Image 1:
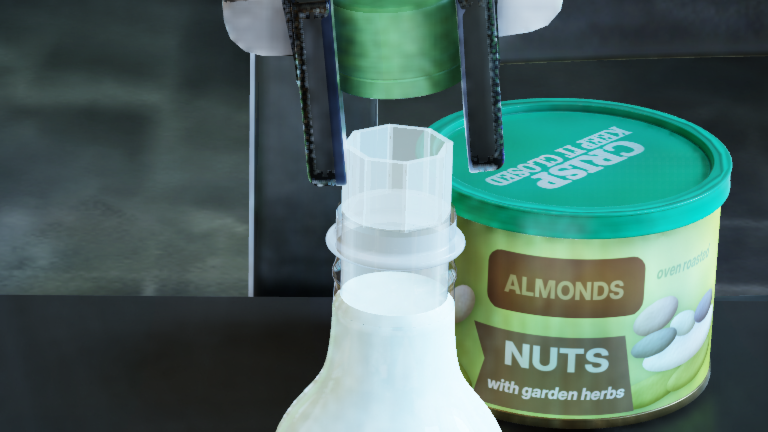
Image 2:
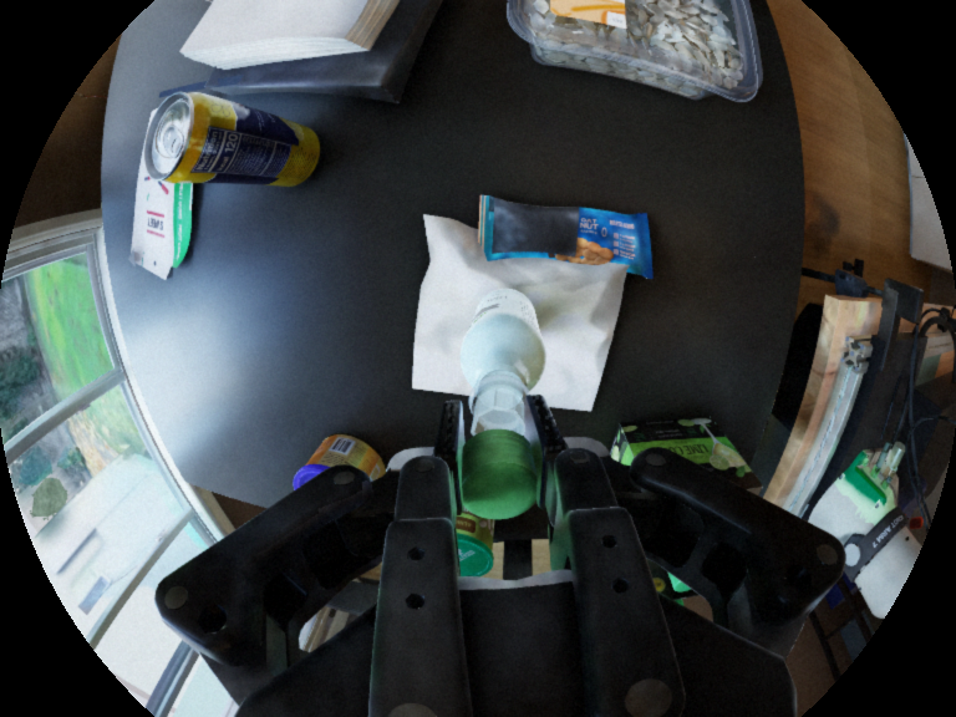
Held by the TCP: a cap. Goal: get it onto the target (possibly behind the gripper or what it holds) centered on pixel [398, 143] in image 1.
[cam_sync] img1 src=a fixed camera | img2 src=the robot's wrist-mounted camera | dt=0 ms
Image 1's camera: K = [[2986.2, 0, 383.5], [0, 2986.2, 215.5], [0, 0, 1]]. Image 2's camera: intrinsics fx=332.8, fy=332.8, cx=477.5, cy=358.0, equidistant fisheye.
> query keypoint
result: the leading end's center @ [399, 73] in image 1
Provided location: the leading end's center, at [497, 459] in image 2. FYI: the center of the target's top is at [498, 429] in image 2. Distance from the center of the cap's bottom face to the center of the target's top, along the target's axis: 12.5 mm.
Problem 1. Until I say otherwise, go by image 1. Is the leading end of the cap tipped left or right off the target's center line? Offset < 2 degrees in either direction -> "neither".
Right
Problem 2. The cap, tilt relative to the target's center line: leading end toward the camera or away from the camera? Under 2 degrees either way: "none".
none
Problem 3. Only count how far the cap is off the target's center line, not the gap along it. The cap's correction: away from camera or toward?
Toward the camera.
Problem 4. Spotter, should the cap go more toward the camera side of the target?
Yes
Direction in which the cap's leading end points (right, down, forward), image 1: [0.07, 0.91, 0.40]
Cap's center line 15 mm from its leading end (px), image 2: [499, 489]
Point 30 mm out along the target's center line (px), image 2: [494, 486]
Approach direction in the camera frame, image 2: [0.09, -0.38, 0.92]
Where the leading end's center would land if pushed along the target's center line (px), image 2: [498, 438]
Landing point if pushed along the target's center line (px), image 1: [397, 136]
